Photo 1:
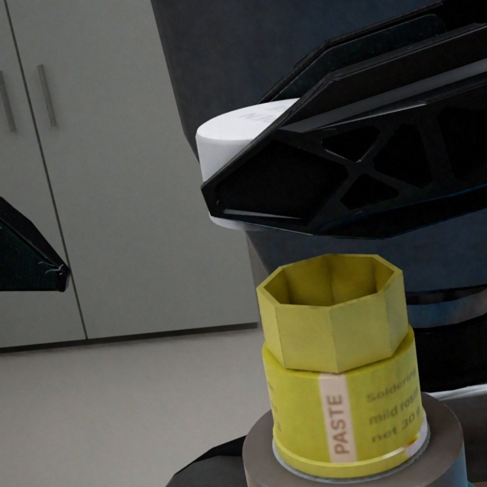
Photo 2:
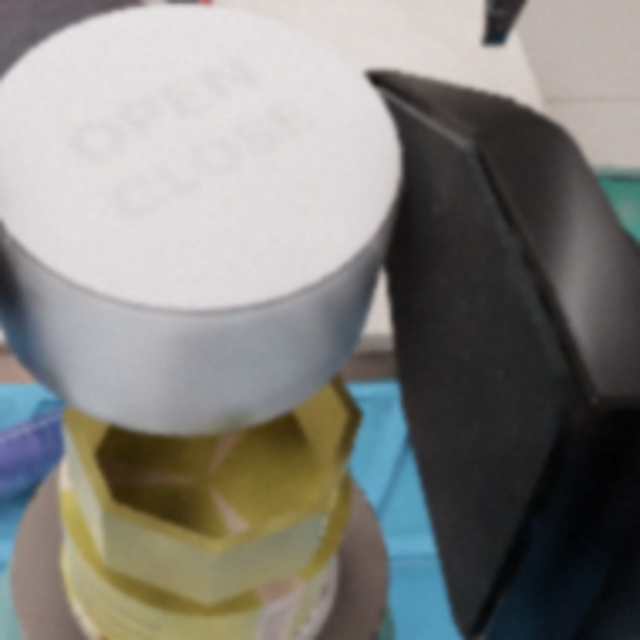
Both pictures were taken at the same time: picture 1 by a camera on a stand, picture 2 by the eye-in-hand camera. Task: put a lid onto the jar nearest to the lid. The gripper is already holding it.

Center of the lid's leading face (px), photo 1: (295,201)
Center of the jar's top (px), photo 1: (328,279)
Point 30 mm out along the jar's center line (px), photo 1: (309,140)
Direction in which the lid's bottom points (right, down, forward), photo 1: [0.15, 0.93, 0.32]
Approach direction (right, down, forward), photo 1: [0.16, 0.93, 0.33]
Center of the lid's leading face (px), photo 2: (181,269)
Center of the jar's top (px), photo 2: (213,416)
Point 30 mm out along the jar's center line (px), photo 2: (232,226)
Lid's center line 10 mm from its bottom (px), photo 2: (186,195)
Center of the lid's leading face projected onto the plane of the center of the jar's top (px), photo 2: (175,381)
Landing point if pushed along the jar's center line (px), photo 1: (307,288)
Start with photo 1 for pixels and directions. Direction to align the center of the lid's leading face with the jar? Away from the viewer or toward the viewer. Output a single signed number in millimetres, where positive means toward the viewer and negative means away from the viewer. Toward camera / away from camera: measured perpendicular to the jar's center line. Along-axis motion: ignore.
-4
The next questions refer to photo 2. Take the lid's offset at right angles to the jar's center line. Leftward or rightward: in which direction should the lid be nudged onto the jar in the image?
Rightward
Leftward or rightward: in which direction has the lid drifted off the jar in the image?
Leftward
